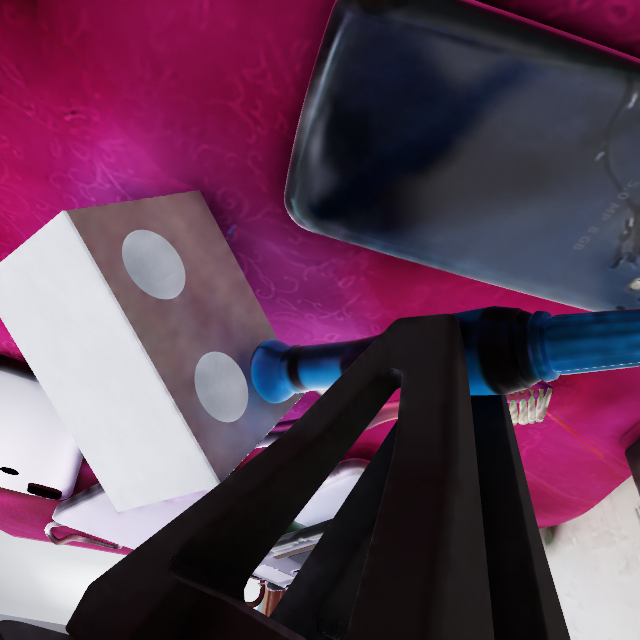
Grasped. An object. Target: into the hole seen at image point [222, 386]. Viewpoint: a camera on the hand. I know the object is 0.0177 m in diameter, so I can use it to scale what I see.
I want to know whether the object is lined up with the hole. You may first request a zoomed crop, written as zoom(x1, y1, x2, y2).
zoom(160, 280, 380, 500)
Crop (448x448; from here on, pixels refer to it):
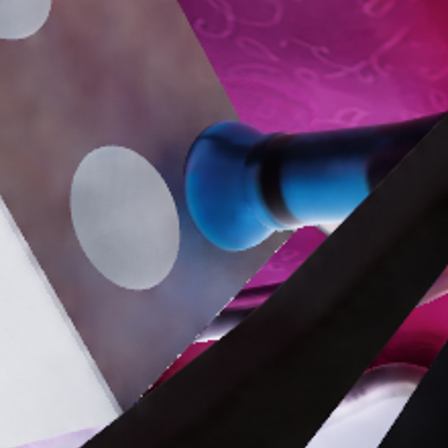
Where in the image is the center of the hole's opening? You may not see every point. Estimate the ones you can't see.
[127, 216]
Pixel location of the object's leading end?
[229, 185]
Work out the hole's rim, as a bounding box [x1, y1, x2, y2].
[70, 145, 179, 289]
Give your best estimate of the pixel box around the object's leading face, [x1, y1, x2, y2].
[179, 120, 274, 251]
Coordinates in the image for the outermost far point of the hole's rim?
[172, 198]
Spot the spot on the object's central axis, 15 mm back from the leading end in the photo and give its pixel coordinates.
[310, 178]
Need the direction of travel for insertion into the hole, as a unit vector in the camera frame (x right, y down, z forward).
[-0.80, 0.34, 0.49]
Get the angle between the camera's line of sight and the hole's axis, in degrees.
47.5°
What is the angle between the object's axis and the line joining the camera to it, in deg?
43.2°
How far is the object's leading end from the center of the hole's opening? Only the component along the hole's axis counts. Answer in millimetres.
4 mm
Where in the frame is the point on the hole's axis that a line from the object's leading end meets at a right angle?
[153, 206]
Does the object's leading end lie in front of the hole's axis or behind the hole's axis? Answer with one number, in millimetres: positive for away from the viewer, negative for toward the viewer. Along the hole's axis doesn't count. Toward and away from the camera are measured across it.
16
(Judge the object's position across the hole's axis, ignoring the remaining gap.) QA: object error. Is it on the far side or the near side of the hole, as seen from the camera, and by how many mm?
Far side, 16 mm
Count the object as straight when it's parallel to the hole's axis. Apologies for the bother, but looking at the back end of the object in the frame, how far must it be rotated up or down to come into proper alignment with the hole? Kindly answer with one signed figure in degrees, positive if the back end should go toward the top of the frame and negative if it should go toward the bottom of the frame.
+10.9°
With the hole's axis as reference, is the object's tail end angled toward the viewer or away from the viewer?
toward
